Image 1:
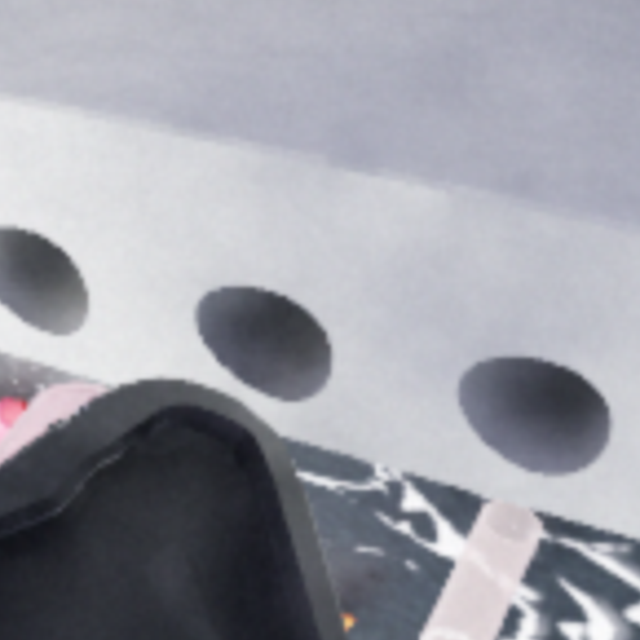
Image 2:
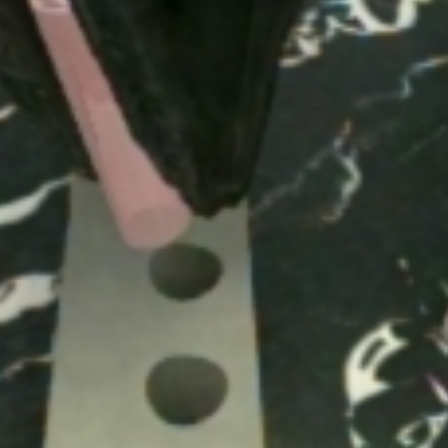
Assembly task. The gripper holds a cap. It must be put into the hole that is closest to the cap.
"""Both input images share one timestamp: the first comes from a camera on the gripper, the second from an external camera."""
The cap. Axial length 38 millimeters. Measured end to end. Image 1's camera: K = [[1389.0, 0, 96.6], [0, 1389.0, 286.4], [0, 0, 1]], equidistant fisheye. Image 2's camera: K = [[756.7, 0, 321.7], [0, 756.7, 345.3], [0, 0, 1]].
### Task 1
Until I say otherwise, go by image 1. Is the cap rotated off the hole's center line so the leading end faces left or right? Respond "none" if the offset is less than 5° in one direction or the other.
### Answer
none

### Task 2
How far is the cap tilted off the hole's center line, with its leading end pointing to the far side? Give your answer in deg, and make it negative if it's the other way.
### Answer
14
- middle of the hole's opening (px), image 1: [264, 343]
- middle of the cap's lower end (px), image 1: [93, 437]
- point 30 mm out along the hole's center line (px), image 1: [103, 582]
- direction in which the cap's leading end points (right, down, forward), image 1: [0.40, -0.49, 0.77]
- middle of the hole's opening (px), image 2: [184, 270]
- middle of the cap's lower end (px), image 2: [155, 224]
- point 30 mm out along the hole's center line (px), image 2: [178, 149]
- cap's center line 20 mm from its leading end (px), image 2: [119, 117]
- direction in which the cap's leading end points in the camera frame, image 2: [0.09, 0.66, 0.75]
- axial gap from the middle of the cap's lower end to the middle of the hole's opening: 20 mm
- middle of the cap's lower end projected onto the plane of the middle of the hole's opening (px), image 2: [161, 297]
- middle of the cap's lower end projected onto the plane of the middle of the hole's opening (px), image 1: [199, 293]
